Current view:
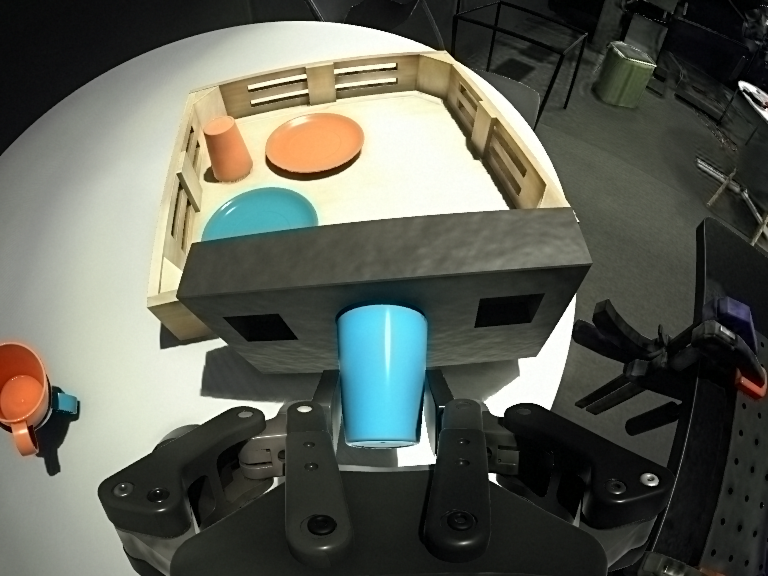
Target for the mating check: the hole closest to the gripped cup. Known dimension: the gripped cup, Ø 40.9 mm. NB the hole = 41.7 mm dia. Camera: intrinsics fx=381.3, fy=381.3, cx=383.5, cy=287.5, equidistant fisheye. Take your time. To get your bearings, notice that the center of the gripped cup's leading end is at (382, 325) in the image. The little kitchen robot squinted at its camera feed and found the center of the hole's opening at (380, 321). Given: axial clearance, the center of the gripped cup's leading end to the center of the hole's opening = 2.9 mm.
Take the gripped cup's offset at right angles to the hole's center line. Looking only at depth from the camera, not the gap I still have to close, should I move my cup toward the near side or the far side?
Toward the far side.
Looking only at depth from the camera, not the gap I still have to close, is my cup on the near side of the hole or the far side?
It's on the near side.
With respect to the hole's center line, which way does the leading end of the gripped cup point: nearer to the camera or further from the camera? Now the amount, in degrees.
Nearer, 1°
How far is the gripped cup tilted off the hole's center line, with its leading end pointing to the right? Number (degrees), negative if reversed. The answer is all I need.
1
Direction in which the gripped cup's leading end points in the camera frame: [-0.01, -0.86, 0.51]
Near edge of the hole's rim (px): (380, 299)
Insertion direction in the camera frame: [-0.02, -0.85, 0.52]
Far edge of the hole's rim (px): (380, 339)
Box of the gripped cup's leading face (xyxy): [337, 304, 427, 342]
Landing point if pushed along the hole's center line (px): (382, 319)
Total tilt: 1°
